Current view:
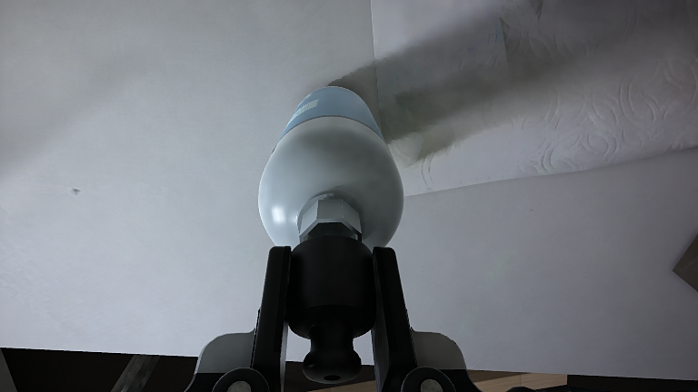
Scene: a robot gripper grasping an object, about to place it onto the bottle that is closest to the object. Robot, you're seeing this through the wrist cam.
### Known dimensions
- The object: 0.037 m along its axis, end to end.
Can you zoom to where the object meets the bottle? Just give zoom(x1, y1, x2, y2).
zoom(210, 112, 490, 392)
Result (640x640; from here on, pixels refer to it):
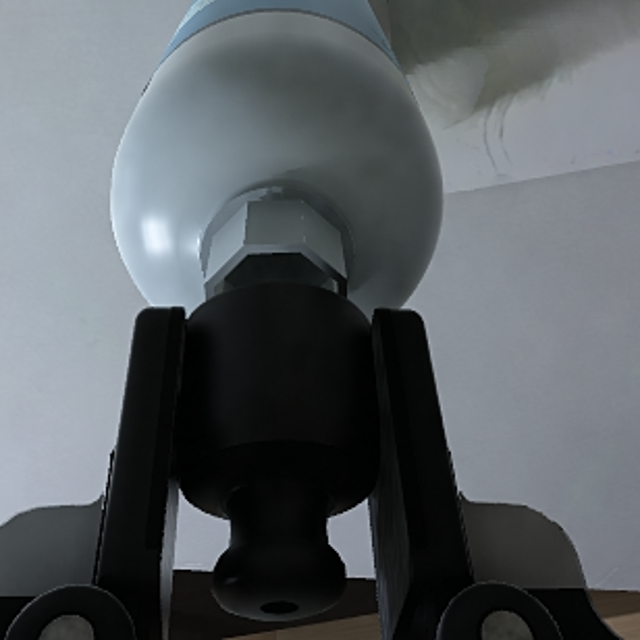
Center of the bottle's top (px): [276, 307]
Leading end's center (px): [277, 336]
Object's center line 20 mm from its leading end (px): [278, 468]
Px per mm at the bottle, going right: 6.7
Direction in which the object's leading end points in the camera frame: [-0.04, -0.73, 0.68]
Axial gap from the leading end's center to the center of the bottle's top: 6.1 mm
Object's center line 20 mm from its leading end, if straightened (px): [275, 425]
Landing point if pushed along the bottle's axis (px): [277, 314]
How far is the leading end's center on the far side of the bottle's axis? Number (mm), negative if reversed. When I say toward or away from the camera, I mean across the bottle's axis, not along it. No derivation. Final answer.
+1.2
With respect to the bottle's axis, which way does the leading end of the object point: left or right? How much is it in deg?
Left, 1°
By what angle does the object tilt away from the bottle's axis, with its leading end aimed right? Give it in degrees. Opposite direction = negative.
-1
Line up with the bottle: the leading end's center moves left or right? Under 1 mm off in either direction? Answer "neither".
neither
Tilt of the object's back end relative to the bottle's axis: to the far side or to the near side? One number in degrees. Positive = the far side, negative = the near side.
+24
